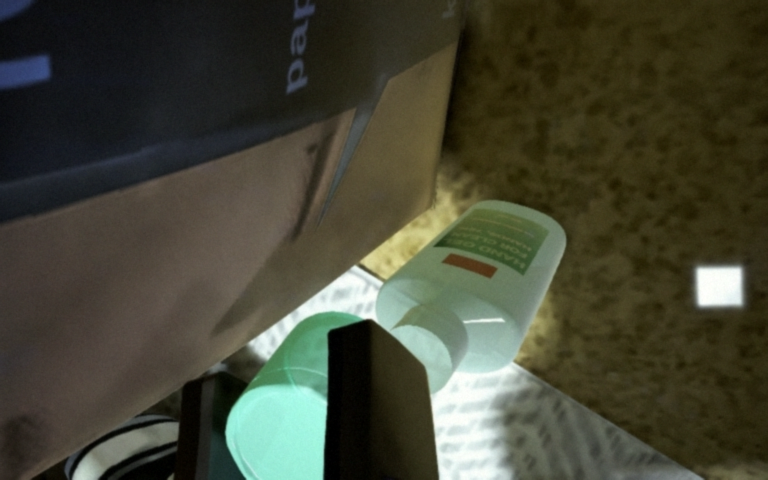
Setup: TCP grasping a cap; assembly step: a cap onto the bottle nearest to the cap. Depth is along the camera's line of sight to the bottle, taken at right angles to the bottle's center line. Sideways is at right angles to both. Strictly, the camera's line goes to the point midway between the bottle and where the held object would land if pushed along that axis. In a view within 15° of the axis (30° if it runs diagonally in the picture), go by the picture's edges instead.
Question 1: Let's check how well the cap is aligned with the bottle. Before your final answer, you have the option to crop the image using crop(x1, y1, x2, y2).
crop(140, 100, 520, 480)
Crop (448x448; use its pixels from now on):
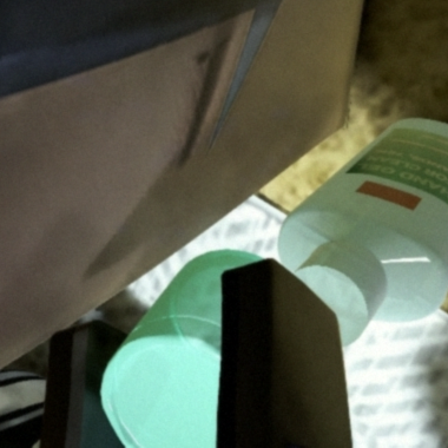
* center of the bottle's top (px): [323, 307]
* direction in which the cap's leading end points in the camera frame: [0.22, -0.33, 0.92]
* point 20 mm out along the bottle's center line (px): [283, 360]
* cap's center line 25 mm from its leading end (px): [182, 408]
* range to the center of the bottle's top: 15.7 cm
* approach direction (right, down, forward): [0.38, -0.29, 0.87]
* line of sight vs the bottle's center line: 34°
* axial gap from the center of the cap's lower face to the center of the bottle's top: 29.0 mm
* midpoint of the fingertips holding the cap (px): [196, 318]
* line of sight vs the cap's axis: 34°
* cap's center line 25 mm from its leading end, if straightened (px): [152, 400]
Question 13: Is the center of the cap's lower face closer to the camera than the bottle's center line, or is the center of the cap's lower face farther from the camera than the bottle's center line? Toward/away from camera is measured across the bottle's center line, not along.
closer
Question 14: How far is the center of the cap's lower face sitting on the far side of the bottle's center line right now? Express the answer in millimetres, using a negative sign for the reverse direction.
-8.1
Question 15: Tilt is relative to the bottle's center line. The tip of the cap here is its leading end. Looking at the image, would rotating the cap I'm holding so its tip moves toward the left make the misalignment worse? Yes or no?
Yes
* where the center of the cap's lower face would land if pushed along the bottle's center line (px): [304, 243]
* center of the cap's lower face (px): [236, 312]
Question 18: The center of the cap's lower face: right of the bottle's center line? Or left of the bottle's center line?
left
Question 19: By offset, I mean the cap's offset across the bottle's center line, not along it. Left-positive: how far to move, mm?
-10.8 mm
